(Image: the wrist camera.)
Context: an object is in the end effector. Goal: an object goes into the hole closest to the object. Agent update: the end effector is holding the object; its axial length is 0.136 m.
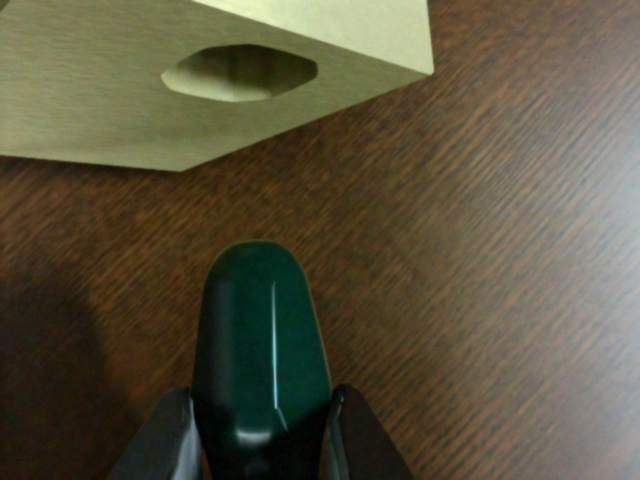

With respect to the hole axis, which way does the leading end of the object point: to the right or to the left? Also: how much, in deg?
right, 1°
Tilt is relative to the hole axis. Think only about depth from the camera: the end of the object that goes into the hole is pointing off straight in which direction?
Toward the camera
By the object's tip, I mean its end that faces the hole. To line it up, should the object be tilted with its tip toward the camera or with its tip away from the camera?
Tilt it 5° with its tip away from the camera.
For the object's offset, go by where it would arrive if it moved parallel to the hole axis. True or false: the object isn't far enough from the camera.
False
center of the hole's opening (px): (241, 76)
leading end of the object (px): (253, 239)
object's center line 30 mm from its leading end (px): (264, 441)
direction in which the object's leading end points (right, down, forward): [-0.06, -1.00, 0.01]
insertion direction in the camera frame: [-0.08, -0.99, 0.10]
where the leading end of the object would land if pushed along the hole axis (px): (242, 86)
